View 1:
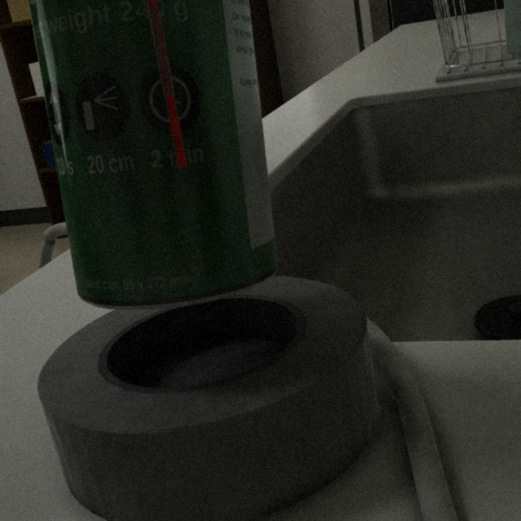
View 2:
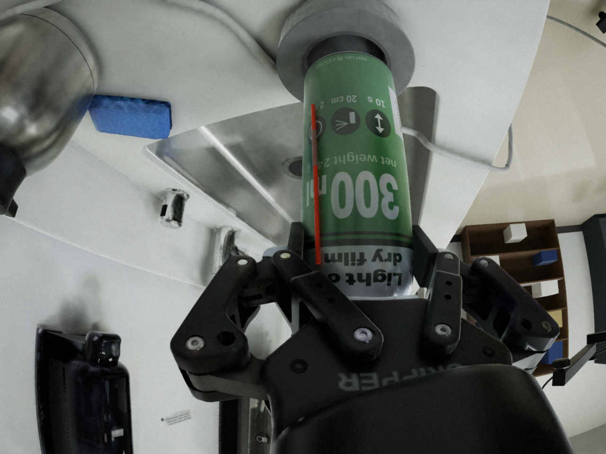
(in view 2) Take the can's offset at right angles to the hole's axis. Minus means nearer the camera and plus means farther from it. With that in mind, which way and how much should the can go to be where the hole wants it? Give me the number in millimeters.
+5 mm

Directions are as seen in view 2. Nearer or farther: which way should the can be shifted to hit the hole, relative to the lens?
Farther

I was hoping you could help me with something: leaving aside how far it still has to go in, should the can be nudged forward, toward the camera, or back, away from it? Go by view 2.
back

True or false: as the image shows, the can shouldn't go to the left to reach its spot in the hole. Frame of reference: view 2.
False

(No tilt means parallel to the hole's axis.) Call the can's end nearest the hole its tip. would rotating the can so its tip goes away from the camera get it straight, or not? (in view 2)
yes

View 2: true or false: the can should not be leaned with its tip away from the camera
false
